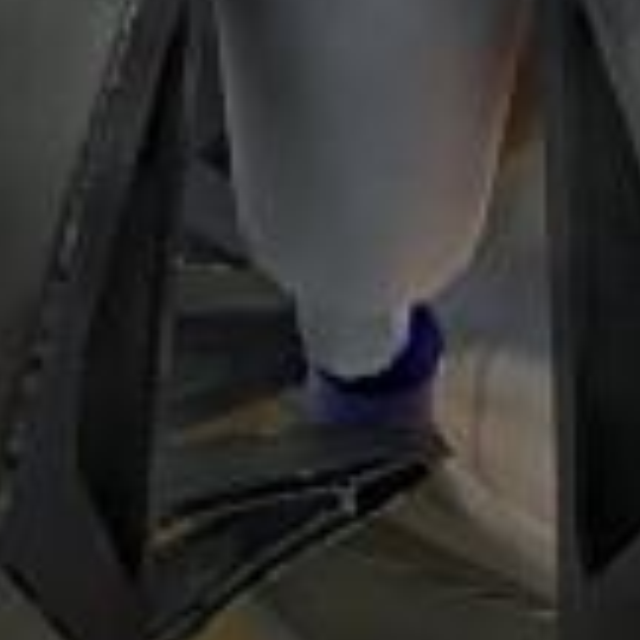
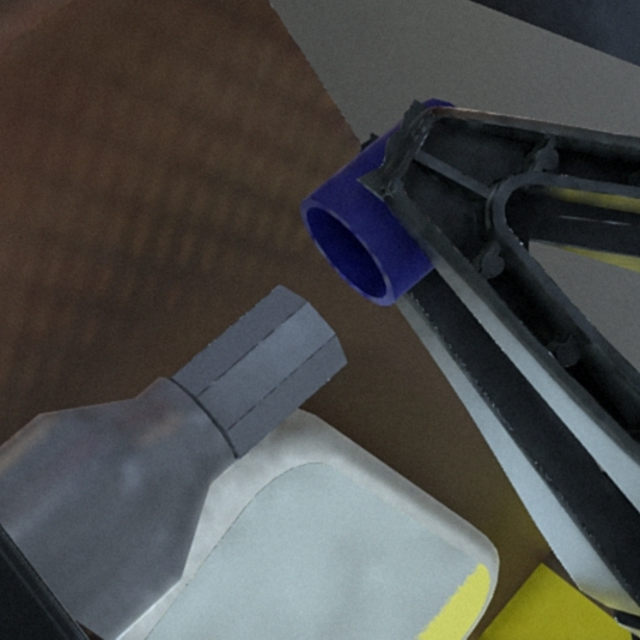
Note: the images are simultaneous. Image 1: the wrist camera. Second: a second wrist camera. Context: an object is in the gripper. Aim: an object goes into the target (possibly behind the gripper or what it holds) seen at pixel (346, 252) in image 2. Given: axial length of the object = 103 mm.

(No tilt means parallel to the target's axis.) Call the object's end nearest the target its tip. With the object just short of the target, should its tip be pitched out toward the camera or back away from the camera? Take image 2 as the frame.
Out toward the camera
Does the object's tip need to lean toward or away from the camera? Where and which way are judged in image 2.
It needs to lean toward the camera.
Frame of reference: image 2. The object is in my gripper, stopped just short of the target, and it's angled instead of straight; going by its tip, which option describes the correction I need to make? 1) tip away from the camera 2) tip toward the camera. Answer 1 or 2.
2
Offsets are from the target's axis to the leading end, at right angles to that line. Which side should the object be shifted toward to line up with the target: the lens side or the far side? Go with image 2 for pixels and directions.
the far side
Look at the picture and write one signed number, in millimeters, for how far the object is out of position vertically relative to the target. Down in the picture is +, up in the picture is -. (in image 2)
+4.3 mm
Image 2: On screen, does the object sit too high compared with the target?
No
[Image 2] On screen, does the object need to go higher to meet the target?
Yes
